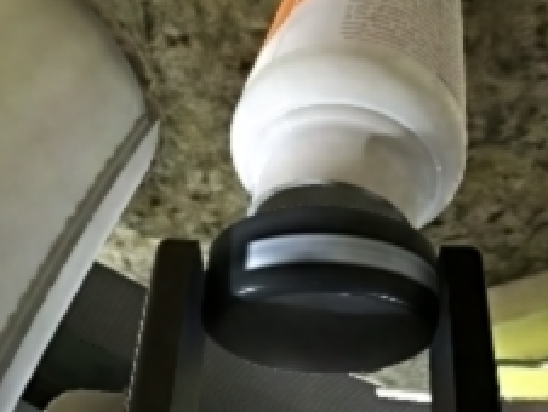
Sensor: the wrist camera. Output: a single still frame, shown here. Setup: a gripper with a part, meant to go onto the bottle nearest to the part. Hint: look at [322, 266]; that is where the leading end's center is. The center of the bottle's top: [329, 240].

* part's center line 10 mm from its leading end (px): [321, 316]
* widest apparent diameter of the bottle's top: 172 px
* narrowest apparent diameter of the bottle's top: 110 px
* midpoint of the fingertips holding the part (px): [322, 270]
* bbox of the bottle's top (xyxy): [245, 179, 415, 291]
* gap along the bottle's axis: 6 mm
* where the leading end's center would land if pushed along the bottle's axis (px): [328, 239]
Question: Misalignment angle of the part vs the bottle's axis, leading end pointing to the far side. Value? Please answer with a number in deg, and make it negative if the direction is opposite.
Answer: -8.6
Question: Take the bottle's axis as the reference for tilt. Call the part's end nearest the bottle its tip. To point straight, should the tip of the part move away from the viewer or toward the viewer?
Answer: away
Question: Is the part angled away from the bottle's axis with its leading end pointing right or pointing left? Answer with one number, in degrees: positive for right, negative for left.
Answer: -8.9
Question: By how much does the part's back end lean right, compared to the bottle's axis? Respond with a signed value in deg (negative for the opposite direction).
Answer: 8.9
